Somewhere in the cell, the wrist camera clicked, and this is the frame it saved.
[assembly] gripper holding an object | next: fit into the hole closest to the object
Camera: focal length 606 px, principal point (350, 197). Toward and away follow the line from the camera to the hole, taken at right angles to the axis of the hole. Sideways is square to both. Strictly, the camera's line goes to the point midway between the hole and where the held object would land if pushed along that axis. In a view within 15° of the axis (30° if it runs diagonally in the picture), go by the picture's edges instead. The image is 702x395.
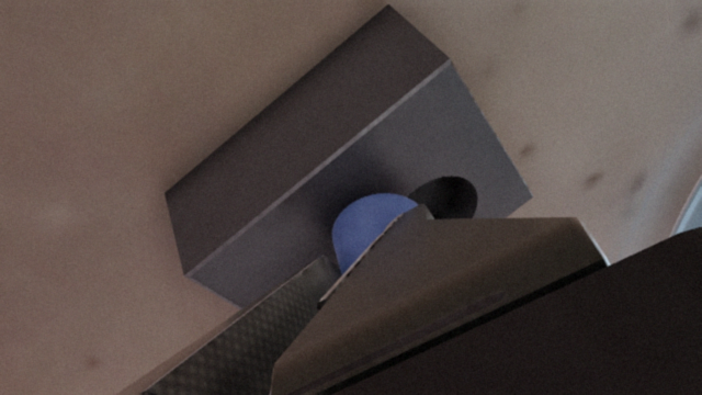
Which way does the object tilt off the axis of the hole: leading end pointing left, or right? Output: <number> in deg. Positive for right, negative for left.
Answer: 12

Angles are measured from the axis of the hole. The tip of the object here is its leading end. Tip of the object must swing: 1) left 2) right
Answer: 1

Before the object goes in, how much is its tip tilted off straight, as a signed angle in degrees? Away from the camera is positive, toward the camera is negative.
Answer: +9°

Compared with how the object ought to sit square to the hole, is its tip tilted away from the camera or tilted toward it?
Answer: Away from the camera

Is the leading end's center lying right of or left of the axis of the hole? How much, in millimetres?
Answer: Left, 11.6 mm

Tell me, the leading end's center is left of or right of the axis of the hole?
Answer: Left

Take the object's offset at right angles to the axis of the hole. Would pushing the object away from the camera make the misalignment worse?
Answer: No

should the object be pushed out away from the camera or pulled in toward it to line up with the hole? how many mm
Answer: pushed out away from the camera, 11.2 mm

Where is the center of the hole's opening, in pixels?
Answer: (435, 215)

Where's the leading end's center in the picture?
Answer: (380, 231)

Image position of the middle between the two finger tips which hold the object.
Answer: (383, 261)

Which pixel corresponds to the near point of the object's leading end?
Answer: (357, 198)

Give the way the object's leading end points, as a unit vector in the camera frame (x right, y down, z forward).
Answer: [-0.10, -0.60, 0.79]

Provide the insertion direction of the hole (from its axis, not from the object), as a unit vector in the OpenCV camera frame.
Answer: [-0.36, -0.59, 0.72]

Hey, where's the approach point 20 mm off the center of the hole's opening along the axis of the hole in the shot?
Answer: (482, 277)

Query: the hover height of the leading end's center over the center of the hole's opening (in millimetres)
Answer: 4.7 mm

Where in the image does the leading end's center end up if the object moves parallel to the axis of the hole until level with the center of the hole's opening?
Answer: (371, 217)

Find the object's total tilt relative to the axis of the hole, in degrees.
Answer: 16 deg
